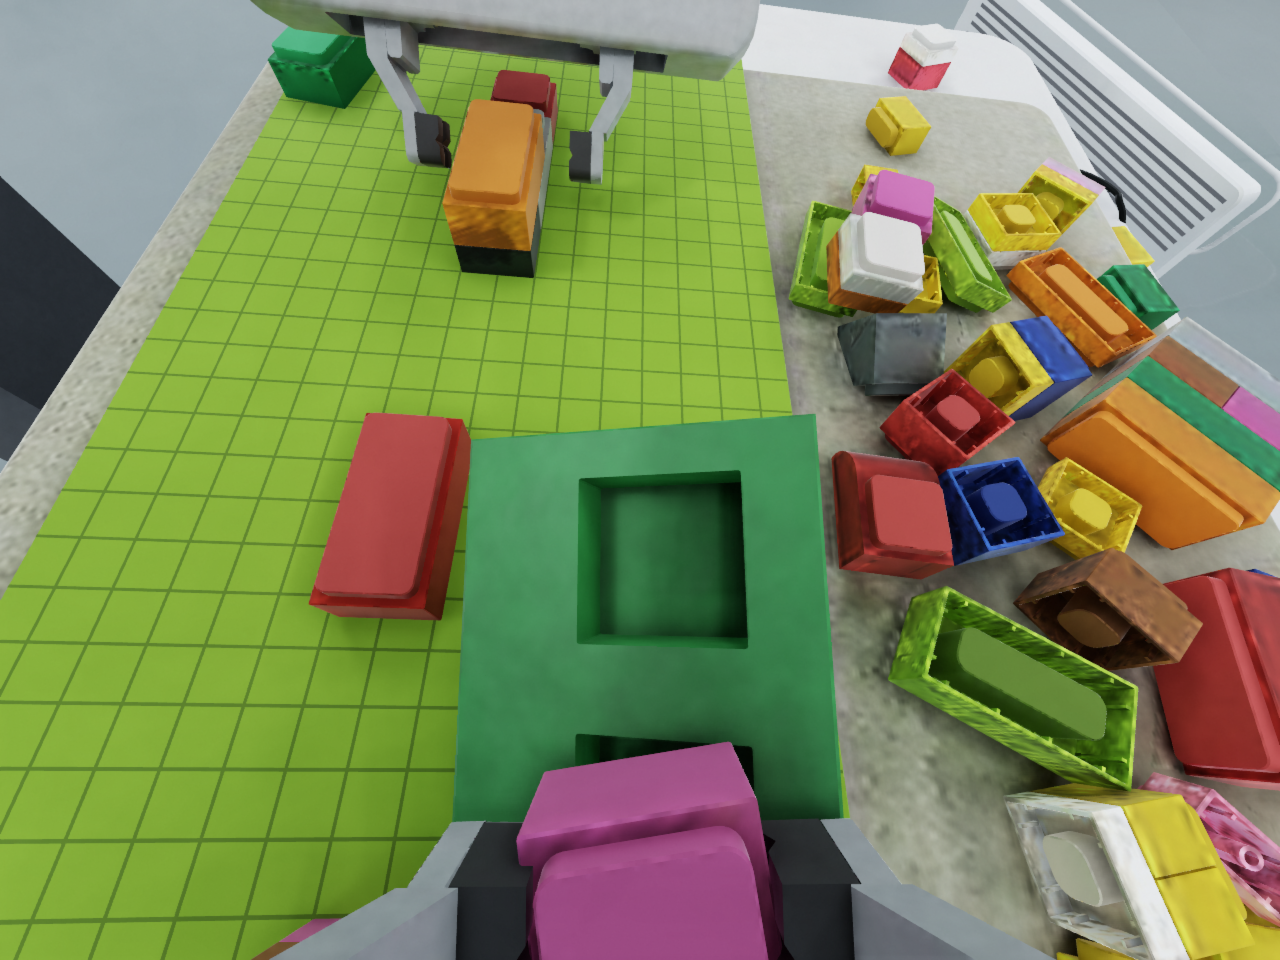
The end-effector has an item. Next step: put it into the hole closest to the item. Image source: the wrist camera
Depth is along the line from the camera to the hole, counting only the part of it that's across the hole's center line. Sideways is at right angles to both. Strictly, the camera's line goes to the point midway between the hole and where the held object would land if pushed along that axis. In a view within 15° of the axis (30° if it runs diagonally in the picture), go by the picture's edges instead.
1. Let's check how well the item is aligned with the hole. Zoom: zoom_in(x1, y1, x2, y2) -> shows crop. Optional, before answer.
zoom_in(460, 610, 810, 960)
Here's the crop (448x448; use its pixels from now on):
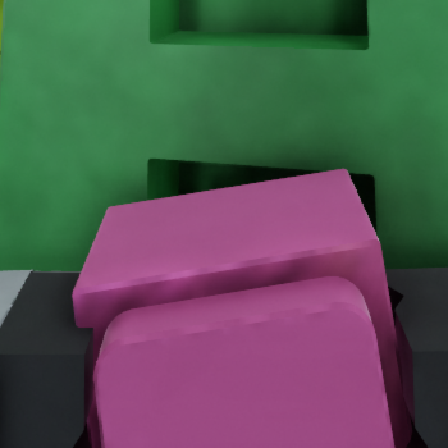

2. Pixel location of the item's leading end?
(246, 316)

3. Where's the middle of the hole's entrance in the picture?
(258, 293)

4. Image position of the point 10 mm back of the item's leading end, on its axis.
(248, 372)

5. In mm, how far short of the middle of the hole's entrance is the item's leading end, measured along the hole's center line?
6.0 mm

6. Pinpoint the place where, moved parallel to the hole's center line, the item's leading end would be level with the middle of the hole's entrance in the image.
(255, 292)

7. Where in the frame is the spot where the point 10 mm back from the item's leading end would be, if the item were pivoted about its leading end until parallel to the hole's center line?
(226, 366)

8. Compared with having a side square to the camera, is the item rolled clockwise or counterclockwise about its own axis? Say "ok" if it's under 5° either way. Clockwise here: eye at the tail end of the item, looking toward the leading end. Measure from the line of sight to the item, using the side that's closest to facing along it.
counterclockwise

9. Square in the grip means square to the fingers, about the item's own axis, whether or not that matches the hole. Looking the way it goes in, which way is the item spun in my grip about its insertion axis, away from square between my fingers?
Counterclockwise

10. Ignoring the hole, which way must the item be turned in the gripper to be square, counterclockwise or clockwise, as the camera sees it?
It must be turned clockwise in the gripper.

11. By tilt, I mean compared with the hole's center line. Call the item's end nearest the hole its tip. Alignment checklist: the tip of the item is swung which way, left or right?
left

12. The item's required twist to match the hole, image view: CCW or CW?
CW

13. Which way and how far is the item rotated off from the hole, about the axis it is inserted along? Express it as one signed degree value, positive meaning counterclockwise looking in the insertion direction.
+8°
